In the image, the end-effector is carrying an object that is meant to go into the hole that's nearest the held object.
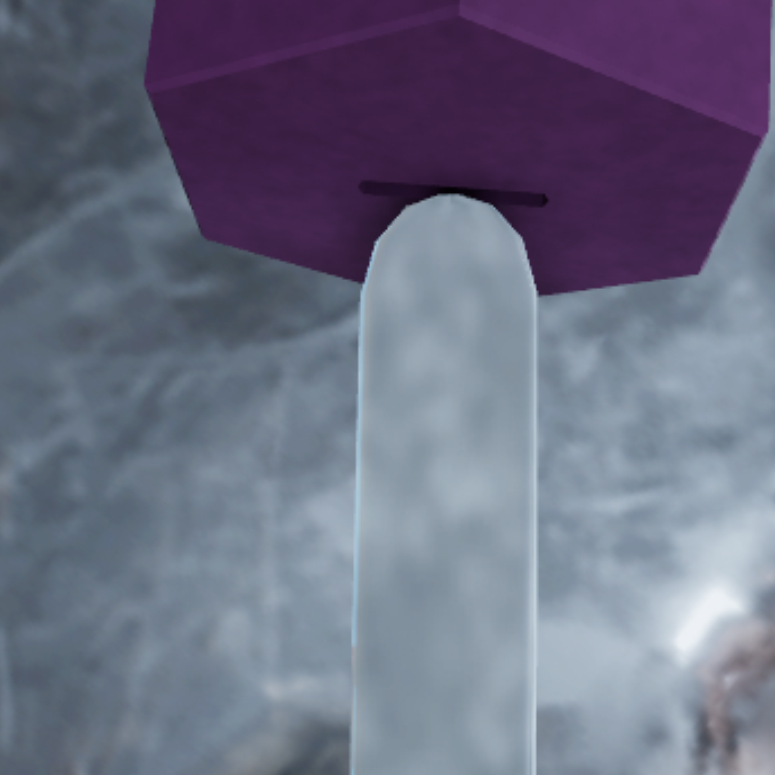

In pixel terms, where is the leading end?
(449, 197)
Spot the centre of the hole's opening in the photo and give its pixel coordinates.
(453, 193)
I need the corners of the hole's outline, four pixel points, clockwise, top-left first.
(356, 179), (550, 193), (547, 207), (358, 193)
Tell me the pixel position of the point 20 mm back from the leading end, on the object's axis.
(446, 416)
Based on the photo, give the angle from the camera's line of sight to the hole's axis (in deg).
64
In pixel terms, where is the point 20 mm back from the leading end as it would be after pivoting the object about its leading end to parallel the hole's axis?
(432, 412)
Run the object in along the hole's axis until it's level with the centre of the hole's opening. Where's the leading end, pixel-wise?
(449, 191)
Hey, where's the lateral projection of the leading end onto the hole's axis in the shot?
(452, 199)
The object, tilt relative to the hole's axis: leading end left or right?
Left
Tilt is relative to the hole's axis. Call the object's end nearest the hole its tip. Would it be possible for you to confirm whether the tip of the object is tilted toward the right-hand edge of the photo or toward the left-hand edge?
It is tilted toward the left-hand edge.
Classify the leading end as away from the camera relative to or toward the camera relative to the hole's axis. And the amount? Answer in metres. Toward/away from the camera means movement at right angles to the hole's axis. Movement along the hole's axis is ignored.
0.0004 m toward
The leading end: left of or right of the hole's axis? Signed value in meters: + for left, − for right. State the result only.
0.0003
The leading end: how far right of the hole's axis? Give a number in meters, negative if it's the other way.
-0.0003
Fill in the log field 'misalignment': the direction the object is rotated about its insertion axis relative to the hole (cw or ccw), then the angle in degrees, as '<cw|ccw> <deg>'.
ccw 6
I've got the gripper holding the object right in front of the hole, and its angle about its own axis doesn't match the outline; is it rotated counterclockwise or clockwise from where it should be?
It's rotated 6° counterclockwise from where it should be.
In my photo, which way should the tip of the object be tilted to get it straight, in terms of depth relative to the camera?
Away from the camera
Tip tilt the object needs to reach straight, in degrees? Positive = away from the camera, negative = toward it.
+3°
